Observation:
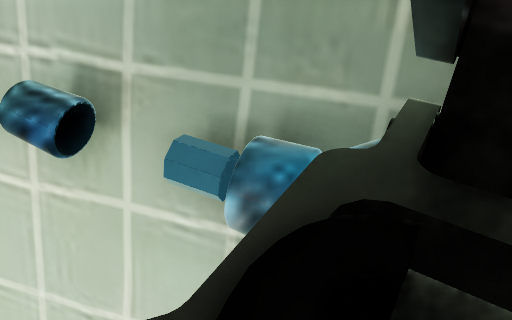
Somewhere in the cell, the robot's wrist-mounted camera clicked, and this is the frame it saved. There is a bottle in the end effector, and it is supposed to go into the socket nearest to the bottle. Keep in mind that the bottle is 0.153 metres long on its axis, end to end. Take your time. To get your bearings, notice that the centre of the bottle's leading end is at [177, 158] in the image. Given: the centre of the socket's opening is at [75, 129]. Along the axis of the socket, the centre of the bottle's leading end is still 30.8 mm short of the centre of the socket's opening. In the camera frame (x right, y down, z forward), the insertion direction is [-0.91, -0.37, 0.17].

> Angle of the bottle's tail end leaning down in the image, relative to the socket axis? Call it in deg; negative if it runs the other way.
-4

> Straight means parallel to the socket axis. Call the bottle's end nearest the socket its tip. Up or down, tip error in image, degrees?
Down 4°

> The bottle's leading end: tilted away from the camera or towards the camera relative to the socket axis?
away

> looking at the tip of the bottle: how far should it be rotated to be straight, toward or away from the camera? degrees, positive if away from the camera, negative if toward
-7°

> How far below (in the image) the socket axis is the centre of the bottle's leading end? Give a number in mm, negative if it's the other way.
-3.8

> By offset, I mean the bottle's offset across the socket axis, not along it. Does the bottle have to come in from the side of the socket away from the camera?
Yes

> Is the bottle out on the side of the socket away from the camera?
Yes
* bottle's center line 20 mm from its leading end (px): [240, 180]
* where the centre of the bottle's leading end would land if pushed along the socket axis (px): [86, 120]
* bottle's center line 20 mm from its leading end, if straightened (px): [240, 185]
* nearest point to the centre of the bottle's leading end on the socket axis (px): [168, 169]
